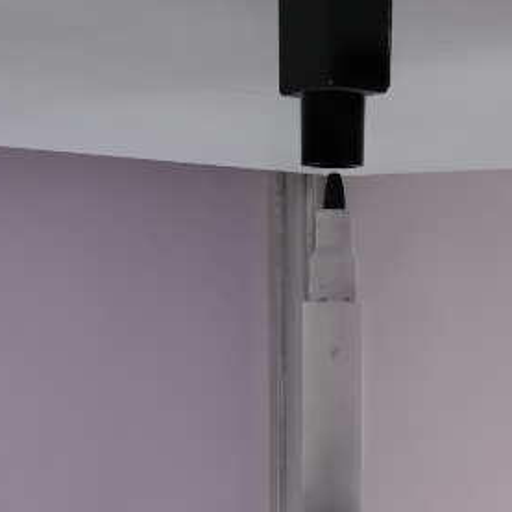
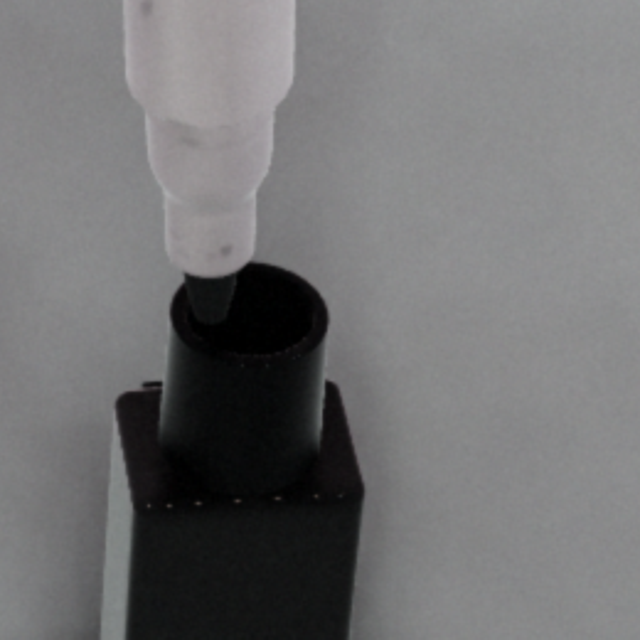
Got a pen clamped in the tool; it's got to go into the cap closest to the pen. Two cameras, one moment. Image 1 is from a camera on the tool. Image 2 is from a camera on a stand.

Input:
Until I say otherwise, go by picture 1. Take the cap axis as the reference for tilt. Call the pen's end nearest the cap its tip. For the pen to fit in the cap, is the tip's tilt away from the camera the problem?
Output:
Yes
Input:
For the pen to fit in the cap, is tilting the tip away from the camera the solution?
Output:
No
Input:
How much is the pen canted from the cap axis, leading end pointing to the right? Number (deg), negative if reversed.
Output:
0
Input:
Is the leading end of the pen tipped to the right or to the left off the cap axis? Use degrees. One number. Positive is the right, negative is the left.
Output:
0
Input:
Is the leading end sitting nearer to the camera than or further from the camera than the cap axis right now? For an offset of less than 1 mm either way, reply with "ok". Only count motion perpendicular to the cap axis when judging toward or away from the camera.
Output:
nearer
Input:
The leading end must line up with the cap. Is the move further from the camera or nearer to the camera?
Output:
further
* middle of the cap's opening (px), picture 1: (332, 166)
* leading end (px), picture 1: (334, 173)
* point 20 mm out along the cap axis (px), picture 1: (331, 304)
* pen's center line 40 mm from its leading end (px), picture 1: (332, 448)
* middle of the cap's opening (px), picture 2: (249, 312)
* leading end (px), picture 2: (210, 316)
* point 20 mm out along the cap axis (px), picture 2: (272, 32)
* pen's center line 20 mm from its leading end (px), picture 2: (209, 47)
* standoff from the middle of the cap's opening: 1.2 mm
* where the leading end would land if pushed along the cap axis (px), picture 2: (209, 331)
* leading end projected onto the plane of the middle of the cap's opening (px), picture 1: (334, 164)
